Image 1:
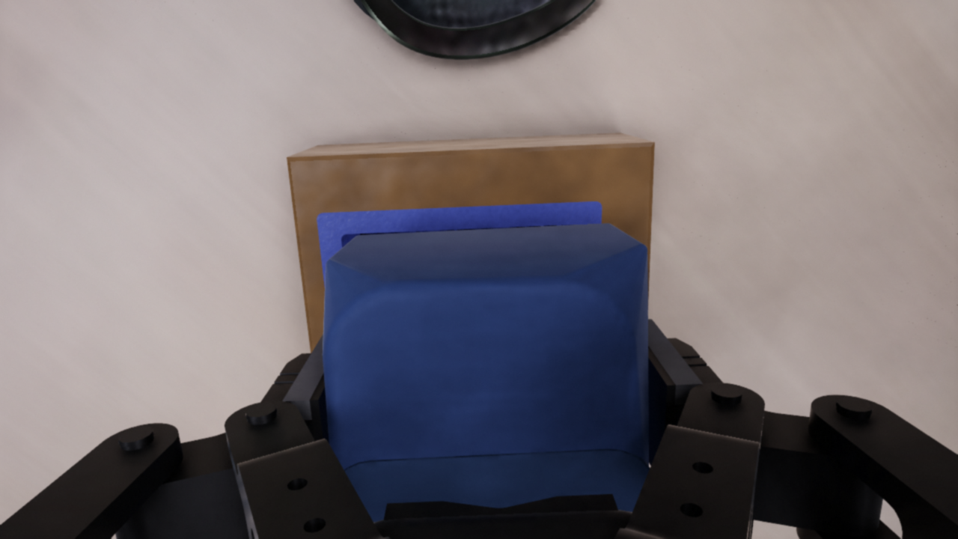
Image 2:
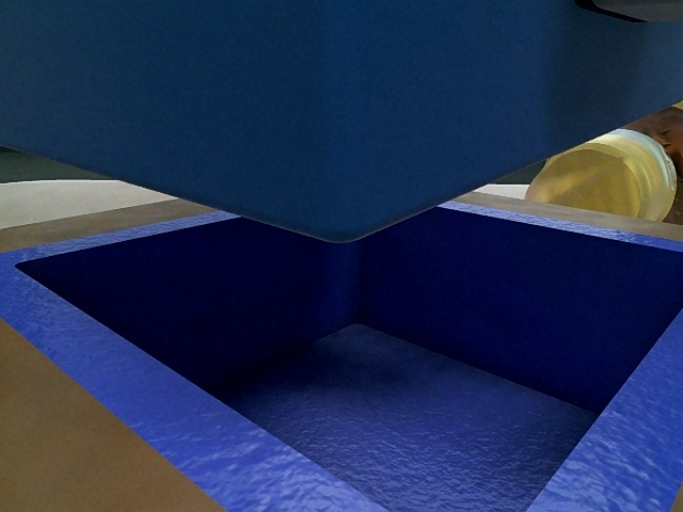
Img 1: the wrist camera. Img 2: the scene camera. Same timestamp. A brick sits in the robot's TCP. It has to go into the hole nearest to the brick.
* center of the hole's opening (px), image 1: x=466, y=342
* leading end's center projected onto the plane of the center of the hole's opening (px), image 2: x=325, y=258
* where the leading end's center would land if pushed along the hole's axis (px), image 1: x=486, y=328
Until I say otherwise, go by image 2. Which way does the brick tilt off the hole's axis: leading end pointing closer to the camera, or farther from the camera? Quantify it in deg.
farther, 4°
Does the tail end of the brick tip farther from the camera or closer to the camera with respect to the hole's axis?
closer
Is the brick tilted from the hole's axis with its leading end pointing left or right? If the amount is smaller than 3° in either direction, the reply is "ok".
ok
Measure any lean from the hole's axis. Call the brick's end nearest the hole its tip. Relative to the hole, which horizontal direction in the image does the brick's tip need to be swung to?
Left
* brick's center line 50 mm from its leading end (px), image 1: x=496, y=448
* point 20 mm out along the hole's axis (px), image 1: x=466, y=372
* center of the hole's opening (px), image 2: x=380, y=261
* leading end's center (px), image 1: x=489, y=354
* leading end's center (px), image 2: x=325, y=115
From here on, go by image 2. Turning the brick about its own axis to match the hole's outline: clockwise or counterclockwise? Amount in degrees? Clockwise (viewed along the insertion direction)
0°
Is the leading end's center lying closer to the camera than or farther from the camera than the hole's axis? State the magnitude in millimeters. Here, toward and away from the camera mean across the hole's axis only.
farther, 0.8 mm
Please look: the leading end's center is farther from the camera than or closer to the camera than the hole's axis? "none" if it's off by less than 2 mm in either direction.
none
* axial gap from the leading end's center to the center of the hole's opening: 18.6 mm
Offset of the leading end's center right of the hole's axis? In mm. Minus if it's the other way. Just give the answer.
-7.4
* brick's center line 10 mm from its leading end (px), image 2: x=322, y=27
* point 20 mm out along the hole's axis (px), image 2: x=386, y=105
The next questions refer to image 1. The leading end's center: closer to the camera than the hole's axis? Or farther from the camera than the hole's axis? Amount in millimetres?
closer, 4.1 mm
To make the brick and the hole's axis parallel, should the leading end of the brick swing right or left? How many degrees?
left, 1°
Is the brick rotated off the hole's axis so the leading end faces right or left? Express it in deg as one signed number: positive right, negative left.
1
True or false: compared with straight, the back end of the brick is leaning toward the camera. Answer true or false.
true
